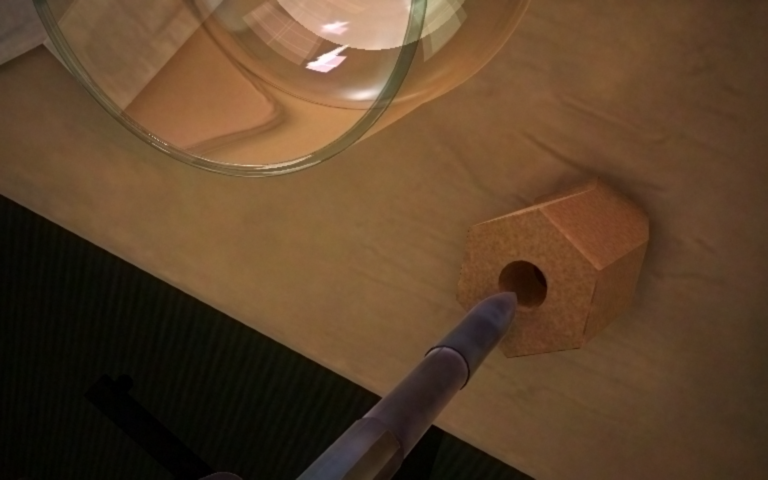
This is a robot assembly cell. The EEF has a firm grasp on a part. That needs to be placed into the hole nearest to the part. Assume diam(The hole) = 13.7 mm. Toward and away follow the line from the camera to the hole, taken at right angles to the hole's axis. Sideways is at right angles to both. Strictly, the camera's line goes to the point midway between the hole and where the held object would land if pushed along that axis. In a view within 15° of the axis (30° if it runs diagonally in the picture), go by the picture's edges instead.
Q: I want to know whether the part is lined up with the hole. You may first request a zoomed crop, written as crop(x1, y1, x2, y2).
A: crop(410, 190, 590, 370)
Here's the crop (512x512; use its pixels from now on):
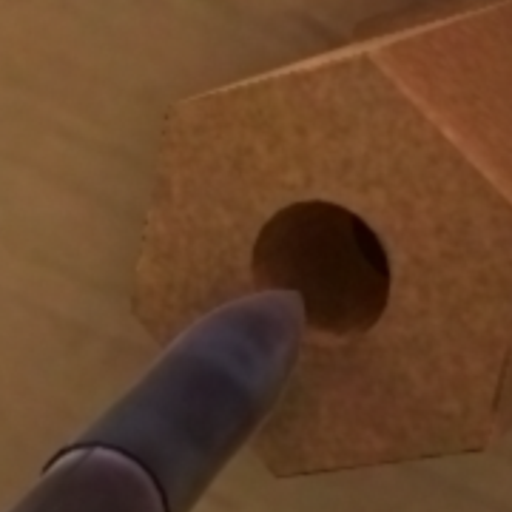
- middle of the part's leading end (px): [295, 297]
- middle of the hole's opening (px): [319, 273]
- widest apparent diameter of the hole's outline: 150 px
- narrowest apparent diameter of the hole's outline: 133 px
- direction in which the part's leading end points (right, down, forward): [0.42, -0.22, 0.88]
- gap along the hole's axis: 2.4 mm
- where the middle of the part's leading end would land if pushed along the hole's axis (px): [306, 291]
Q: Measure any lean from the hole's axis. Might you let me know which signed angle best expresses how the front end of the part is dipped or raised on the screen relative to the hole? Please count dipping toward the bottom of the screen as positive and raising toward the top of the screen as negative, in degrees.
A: -7°
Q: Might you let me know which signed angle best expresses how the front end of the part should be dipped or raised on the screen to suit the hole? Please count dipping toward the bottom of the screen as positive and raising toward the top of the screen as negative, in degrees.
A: +7°
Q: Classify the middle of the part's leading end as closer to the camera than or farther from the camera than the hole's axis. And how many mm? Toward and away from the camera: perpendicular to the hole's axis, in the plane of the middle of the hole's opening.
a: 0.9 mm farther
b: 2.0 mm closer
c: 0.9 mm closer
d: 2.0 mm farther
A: d
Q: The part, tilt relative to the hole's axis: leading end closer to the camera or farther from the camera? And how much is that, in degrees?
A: farther, 7°
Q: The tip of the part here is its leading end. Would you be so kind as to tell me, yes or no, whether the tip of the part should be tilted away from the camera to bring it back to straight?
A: No
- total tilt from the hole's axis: 10°
